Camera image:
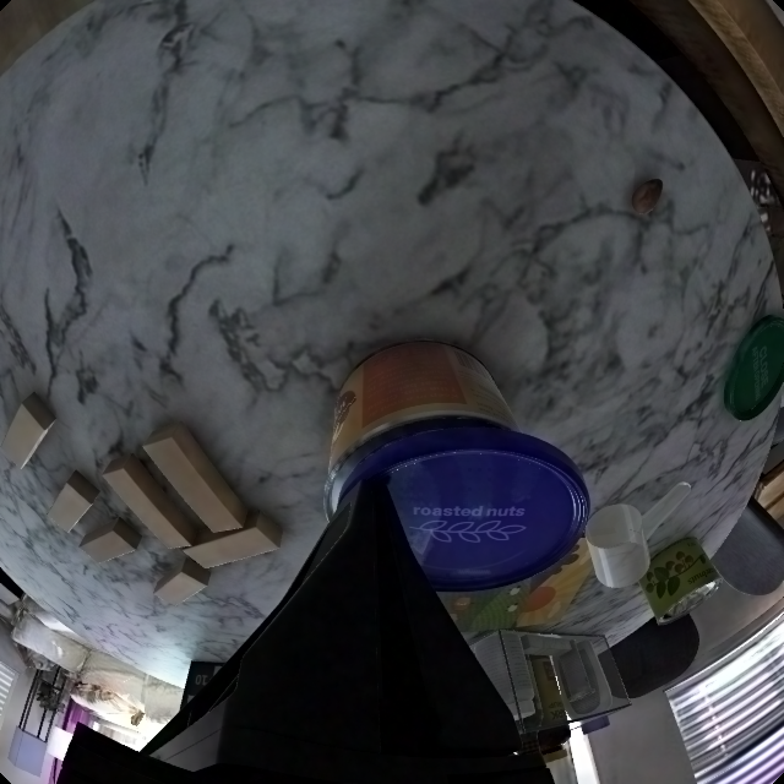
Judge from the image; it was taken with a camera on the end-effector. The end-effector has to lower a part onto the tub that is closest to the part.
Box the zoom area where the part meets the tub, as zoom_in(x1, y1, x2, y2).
zoom_in(200, 250, 630, 680)
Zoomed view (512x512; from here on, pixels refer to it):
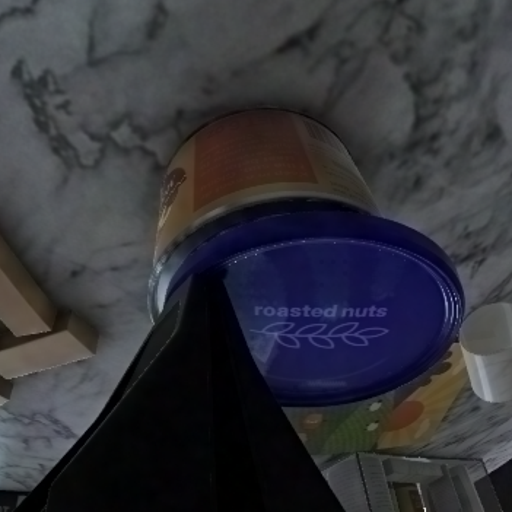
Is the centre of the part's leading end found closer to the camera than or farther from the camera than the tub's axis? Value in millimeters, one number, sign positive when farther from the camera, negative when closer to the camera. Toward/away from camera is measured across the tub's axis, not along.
-3.7
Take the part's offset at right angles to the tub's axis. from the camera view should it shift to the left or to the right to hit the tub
to the left
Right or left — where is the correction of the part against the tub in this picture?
Left
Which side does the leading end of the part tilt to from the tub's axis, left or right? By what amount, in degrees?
9 deg right
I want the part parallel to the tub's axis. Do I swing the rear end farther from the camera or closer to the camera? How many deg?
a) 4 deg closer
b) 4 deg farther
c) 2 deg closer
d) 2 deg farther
c
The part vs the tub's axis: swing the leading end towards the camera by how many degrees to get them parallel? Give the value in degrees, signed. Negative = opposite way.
-2
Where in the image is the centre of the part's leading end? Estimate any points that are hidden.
(314, 324)
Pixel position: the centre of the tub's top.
(281, 306)
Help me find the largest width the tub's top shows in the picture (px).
264
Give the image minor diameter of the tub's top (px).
176
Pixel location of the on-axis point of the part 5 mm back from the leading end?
(315, 338)
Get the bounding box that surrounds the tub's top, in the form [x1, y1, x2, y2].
[146, 197, 407, 378]
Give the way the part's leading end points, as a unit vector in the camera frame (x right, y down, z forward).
[0.08, -0.56, 0.82]
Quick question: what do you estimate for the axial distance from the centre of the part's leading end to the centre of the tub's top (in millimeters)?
13.0
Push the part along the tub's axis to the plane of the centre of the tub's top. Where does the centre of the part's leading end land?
(306, 292)
